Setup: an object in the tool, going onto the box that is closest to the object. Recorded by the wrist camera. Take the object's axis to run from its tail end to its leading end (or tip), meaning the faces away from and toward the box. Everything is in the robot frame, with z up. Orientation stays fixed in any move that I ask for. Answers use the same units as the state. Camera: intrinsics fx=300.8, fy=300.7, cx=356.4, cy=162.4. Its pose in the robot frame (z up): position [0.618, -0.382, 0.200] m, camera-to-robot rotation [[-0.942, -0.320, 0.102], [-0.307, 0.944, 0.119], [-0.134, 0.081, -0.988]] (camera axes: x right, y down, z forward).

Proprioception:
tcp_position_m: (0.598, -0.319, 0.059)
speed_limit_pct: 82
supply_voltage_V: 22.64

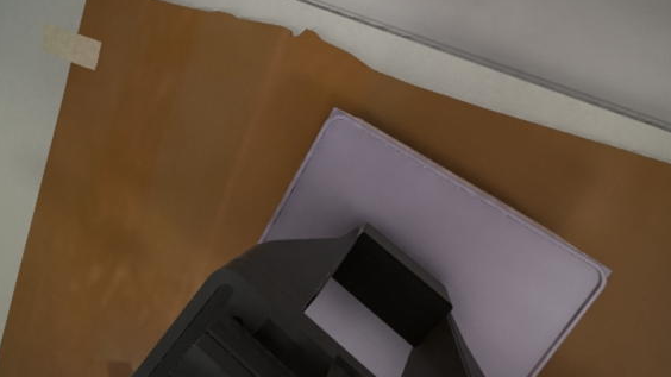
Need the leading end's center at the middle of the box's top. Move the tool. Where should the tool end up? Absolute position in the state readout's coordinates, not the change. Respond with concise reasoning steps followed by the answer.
Now at (0.598, -0.319, 0.059)
Move by (-0.007, 0.016, -0.003)
x: 0.598 - 0.007 = 0.591
y: -0.319 + 0.016 = -0.303
z: 0.059 - 0.003 = 0.056
Final answer: (0.591, -0.303, 0.056)
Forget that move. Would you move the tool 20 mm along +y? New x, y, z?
(0.598, -0.299, 0.059)
